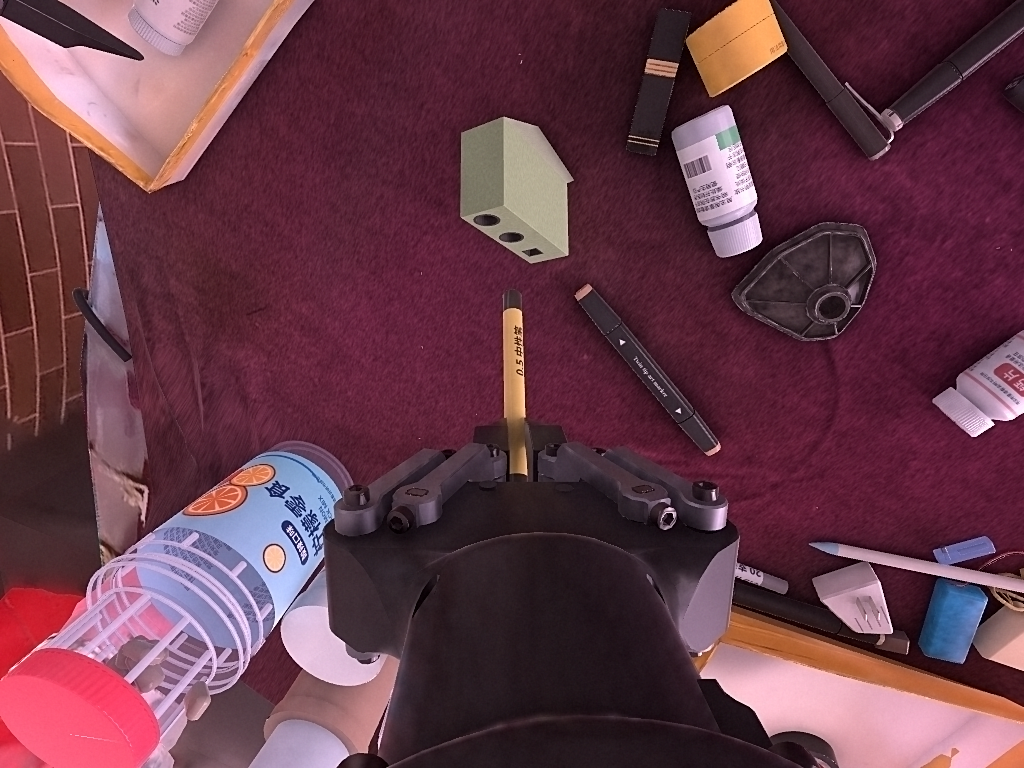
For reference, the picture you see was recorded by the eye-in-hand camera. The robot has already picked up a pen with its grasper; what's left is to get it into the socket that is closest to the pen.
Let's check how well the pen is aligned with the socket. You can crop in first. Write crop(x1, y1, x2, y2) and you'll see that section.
crop(420, 160, 610, 350)
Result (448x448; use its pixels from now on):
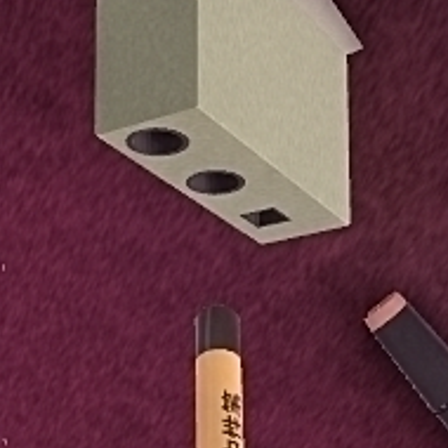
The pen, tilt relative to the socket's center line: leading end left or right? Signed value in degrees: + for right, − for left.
-1
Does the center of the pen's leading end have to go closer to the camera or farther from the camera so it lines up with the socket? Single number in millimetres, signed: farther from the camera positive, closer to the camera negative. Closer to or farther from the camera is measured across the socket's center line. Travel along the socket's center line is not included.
5.6
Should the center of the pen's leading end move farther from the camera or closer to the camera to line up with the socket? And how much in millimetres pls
Farther, 5.6 mm
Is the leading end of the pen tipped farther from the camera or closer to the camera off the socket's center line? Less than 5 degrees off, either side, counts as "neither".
Farther
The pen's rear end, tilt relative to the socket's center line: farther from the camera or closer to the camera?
Closer
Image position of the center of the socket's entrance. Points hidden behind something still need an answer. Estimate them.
(215, 182)
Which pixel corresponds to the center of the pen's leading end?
(217, 316)
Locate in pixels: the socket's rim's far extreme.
(215, 192)
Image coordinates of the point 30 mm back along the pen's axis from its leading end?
(219, 436)
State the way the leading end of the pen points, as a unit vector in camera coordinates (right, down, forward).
[-0.02, -0.88, 0.47]
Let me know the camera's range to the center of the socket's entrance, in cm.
28.5 cm
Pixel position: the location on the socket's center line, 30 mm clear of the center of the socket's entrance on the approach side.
(216, 315)
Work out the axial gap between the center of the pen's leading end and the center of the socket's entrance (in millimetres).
31.9 mm
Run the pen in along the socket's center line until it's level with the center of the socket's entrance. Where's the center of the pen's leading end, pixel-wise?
(216, 171)
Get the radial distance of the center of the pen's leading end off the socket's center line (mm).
5.6 mm
